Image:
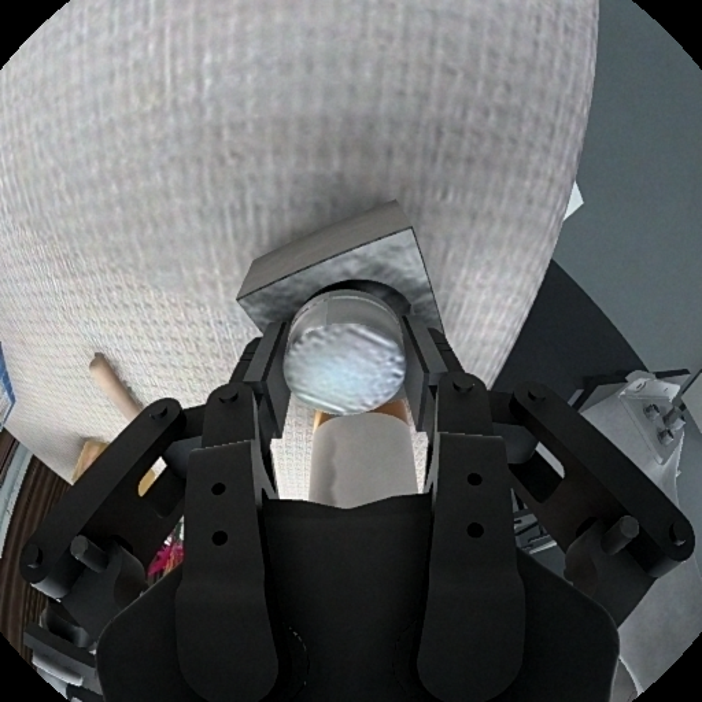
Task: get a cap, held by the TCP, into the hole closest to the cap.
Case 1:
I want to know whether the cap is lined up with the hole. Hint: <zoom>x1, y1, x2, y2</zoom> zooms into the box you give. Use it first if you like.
<zoom>230, 170, 470, 410</zoom>
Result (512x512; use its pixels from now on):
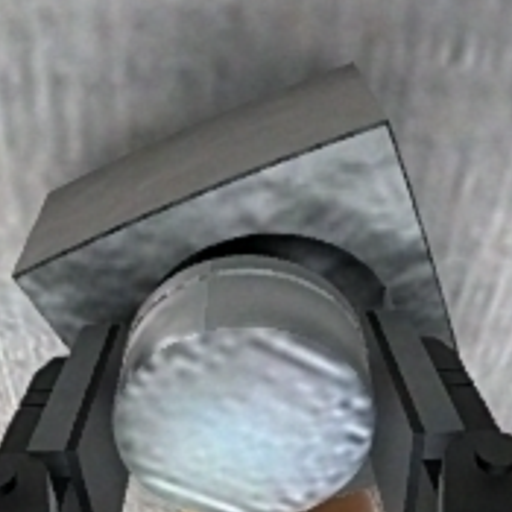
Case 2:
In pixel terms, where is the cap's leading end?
(245, 363)
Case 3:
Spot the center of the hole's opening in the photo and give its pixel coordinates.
(268, 344)
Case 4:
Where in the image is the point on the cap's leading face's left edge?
(127, 370)
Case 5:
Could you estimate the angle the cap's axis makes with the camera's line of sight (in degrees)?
35°
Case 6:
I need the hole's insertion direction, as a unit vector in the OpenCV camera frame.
[-0.04, -0.69, 0.72]
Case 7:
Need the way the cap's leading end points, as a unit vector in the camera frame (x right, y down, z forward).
[-0.03, -0.61, 0.79]
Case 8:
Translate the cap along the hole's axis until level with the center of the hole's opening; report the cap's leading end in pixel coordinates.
(245, 344)
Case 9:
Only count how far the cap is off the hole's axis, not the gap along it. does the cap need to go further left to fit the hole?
no
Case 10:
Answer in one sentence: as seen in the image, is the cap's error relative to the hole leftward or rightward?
Its error is leftward.
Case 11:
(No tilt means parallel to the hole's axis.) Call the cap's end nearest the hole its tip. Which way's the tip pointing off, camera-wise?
Away from the camera.
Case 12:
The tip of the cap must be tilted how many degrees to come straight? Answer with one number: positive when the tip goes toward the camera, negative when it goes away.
+7°
